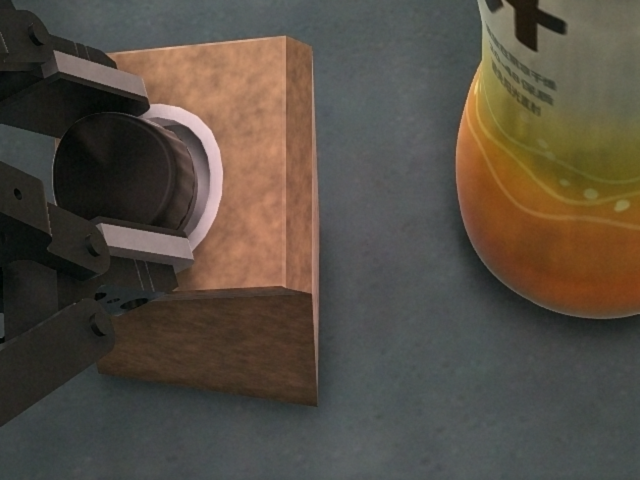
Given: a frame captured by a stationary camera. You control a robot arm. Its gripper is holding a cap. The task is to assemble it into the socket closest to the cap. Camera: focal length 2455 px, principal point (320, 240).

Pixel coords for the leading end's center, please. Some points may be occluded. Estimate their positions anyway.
(133, 190)
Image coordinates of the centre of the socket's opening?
(147, 186)
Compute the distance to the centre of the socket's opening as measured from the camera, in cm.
56.3 cm
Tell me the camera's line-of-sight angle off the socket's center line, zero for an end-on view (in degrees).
30°
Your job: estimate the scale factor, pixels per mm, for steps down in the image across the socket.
4.4
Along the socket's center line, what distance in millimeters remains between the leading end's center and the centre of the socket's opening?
6 mm
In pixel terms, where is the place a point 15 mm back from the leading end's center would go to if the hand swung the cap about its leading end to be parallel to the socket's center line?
(100, 181)
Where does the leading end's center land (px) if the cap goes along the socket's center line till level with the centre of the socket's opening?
(147, 194)
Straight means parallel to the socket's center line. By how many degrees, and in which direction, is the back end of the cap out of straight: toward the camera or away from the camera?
9°, toward the camera
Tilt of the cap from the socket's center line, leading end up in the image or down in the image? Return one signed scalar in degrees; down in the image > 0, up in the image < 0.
6
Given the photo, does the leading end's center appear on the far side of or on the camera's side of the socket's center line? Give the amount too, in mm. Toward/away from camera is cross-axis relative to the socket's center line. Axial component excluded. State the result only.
camera's side, 1 mm
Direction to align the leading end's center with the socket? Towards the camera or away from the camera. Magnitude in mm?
away, 1 mm
